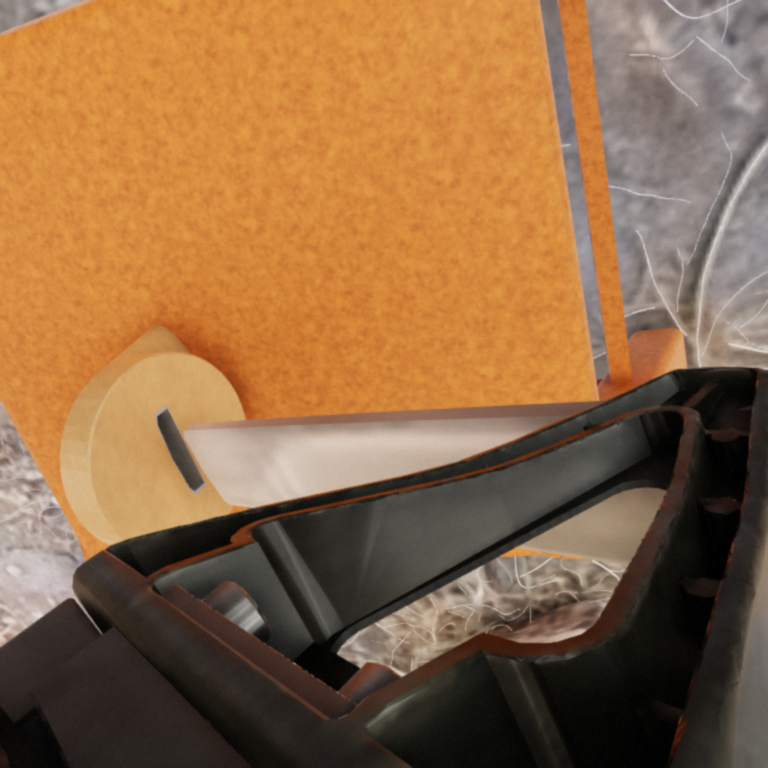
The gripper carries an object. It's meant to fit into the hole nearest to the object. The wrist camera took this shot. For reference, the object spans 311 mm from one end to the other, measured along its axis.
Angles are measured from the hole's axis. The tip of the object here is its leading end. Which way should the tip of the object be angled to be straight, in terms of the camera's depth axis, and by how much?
Toward the camera, 17.9°
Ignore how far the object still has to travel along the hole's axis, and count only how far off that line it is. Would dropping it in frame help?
No
